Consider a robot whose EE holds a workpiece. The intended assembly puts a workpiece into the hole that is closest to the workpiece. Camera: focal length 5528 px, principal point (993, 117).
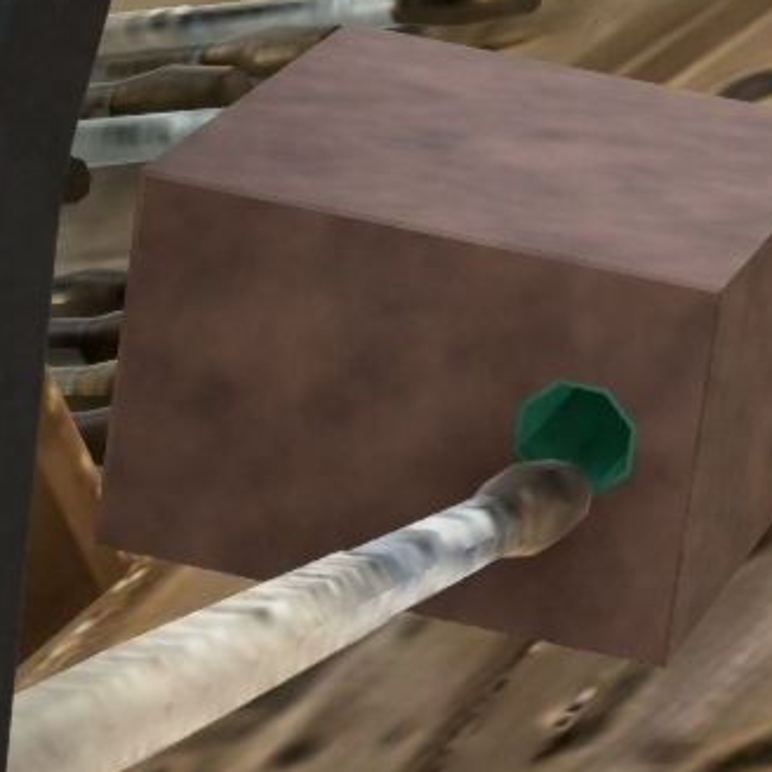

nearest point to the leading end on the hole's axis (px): (535, 483)

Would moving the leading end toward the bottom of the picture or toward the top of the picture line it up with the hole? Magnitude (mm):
up, 1 mm

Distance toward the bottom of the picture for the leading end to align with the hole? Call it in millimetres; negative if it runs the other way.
-1

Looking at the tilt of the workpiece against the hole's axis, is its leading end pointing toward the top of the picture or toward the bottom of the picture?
down

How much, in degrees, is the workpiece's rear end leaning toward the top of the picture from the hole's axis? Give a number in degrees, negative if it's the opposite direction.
+9
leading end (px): (558, 492)
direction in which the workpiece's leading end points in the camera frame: [0.17, -0.06, 0.98]
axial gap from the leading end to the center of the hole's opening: 10 mm

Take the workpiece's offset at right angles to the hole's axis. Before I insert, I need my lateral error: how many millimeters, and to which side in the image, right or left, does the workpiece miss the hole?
1 mm, right

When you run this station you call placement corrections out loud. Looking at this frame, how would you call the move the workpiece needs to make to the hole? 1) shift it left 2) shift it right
1
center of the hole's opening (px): (575, 439)
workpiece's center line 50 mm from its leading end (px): (318, 610)
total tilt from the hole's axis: 9 degrees
